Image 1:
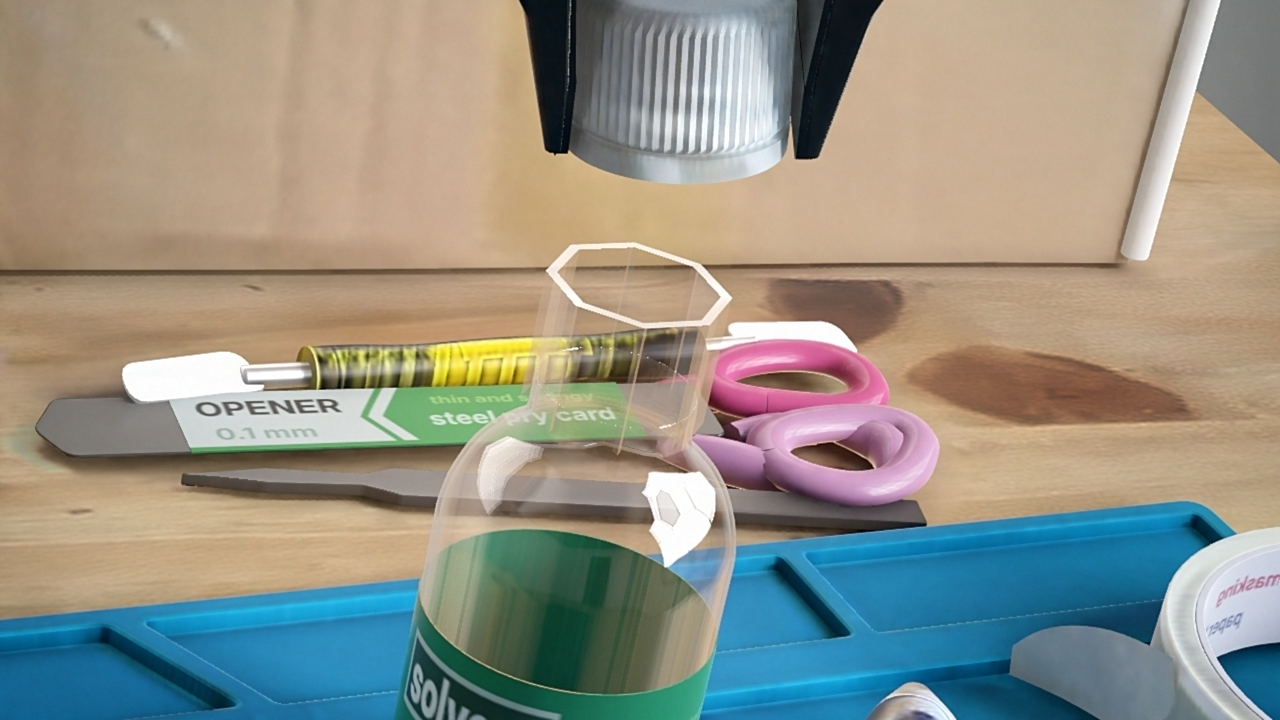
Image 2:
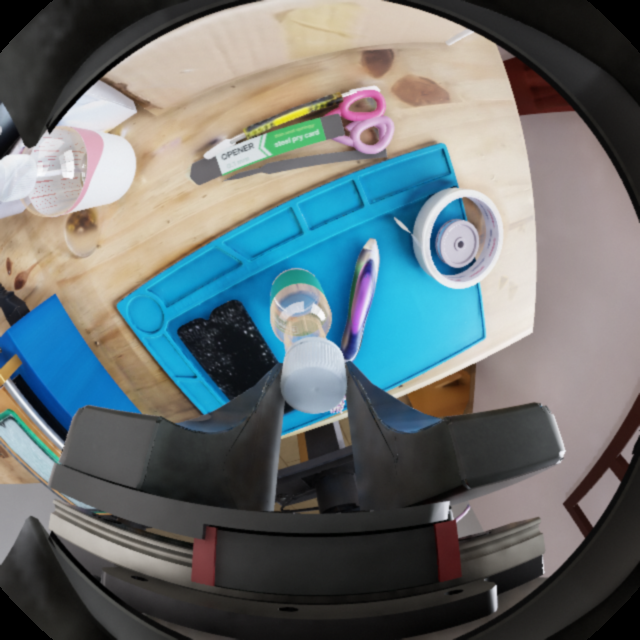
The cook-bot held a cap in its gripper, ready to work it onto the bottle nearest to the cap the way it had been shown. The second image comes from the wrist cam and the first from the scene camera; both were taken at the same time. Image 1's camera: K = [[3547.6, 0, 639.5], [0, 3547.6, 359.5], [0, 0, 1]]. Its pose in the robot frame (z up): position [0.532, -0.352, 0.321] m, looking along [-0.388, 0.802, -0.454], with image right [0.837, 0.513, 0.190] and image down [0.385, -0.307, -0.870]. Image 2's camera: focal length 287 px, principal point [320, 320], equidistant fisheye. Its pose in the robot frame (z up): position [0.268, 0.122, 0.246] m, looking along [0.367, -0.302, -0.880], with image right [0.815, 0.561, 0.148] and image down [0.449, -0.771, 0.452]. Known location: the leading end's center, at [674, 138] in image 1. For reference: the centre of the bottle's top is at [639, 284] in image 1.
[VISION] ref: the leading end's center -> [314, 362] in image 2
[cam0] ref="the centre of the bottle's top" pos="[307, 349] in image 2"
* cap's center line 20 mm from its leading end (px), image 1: [682, 4]
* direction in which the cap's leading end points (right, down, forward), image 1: [-0.05, 0.89, 0.45]
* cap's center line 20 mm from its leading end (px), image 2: [313, 386]
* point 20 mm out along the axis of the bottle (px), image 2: [311, 369]
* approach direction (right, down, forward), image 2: [-0.15, -0.45, 0.88]
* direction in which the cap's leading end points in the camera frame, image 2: [-0.01, -0.43, 0.90]
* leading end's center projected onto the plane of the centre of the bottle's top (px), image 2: [309, 342]
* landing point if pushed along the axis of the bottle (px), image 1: [646, 269]
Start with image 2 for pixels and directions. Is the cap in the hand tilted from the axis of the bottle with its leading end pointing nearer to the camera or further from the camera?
further
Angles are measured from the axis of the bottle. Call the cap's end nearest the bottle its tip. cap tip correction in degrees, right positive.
-8
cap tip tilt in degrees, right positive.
8
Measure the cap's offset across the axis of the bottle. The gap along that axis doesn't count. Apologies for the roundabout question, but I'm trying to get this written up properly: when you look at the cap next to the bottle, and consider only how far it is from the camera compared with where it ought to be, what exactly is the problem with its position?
It's too close to the camera
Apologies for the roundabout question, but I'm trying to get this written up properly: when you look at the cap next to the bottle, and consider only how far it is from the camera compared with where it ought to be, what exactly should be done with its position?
Move it farther from the camera
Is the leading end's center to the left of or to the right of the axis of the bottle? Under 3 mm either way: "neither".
neither
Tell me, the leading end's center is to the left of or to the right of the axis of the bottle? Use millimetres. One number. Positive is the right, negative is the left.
2
